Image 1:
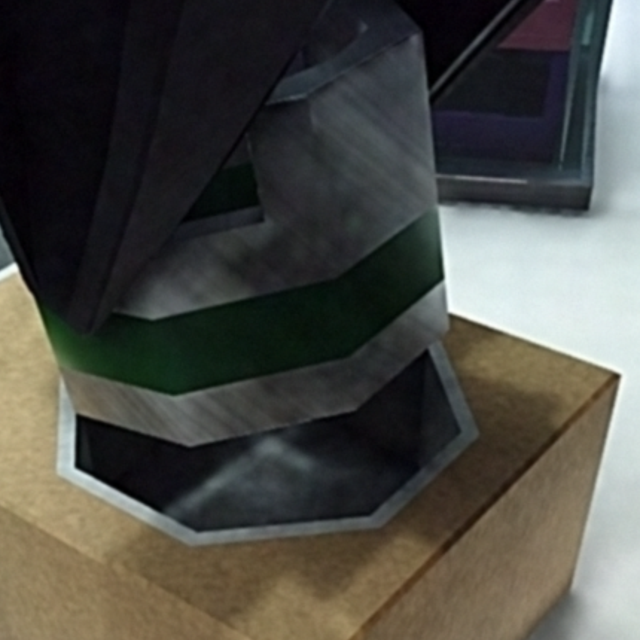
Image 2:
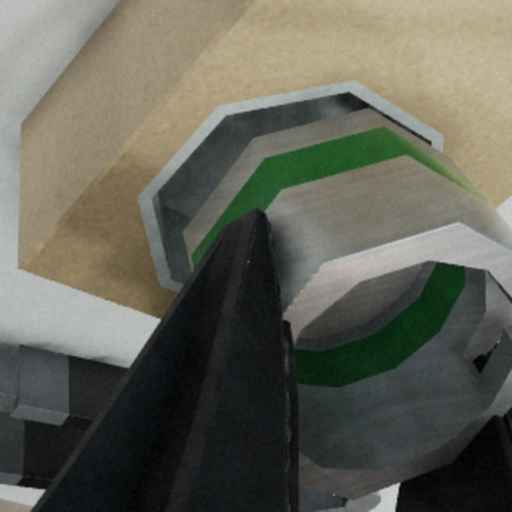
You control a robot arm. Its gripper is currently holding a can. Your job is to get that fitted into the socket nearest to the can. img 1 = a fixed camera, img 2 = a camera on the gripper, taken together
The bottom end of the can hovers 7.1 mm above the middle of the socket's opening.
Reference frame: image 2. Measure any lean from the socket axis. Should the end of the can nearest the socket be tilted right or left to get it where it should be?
right
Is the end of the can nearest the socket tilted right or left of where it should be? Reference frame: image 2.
left
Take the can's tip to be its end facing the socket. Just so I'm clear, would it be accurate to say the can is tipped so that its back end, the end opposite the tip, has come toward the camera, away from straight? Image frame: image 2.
Yes
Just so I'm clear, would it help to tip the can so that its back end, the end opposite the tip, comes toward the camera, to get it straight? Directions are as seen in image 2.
No
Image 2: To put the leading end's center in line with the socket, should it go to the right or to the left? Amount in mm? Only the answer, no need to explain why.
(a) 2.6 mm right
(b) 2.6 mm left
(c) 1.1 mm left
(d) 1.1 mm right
b
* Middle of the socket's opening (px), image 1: (261, 403)
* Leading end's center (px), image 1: (253, 339)
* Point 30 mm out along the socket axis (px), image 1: (251, 146)
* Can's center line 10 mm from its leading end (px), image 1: (235, 255)
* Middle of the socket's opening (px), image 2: (299, 211)
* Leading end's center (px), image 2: (325, 237)
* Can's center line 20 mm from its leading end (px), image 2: (373, 321)
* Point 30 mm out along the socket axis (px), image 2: (346, 364)
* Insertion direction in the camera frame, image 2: [-0.25, -0.60, 0.76]
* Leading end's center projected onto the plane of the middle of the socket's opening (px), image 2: (315, 206)
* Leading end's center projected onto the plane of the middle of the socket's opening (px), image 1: (256, 391)
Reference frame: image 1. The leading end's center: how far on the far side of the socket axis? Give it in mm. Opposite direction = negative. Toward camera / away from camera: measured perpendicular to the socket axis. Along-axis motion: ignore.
2.6
